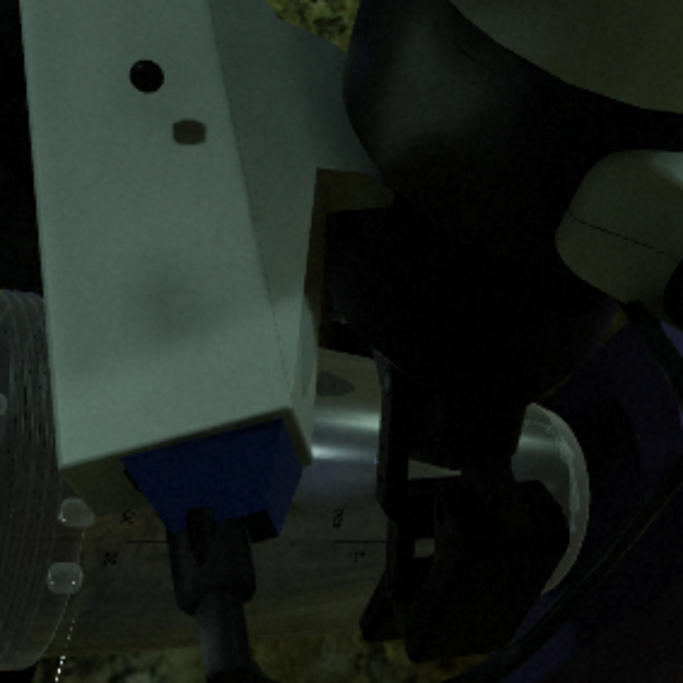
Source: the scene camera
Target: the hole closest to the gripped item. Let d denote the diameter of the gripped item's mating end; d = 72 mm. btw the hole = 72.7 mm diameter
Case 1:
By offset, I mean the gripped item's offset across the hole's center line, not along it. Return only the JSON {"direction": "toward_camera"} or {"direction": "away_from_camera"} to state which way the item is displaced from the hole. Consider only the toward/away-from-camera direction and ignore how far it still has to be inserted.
{"direction": "away_from_camera"}

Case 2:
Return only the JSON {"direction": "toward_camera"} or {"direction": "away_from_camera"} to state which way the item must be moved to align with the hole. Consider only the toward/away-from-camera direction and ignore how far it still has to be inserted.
{"direction": "toward_camera"}

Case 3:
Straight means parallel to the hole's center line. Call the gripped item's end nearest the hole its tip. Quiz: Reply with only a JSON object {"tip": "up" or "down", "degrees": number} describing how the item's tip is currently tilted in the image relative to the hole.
{"tip": "up", "degrees": 8}

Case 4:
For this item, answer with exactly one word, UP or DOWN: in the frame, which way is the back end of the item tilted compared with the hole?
DOWN

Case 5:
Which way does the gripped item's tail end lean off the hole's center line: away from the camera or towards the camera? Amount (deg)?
7° towards

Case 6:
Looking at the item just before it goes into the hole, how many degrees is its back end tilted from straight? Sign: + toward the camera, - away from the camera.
+7°

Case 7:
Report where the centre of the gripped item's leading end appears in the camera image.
(536, 502)

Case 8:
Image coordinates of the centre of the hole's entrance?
(578, 497)

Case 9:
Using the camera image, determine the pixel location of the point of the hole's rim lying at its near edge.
(636, 510)

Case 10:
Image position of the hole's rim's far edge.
(528, 486)

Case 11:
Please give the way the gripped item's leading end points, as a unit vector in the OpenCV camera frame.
[0.76, 0.12, 0.63]

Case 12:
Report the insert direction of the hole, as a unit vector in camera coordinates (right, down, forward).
[0.81, 0.26, 0.53]

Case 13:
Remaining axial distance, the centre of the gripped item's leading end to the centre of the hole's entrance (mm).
9.6 mm

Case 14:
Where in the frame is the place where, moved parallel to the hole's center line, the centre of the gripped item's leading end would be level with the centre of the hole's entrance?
(558, 507)

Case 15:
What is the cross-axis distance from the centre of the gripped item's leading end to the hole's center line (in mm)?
12.7
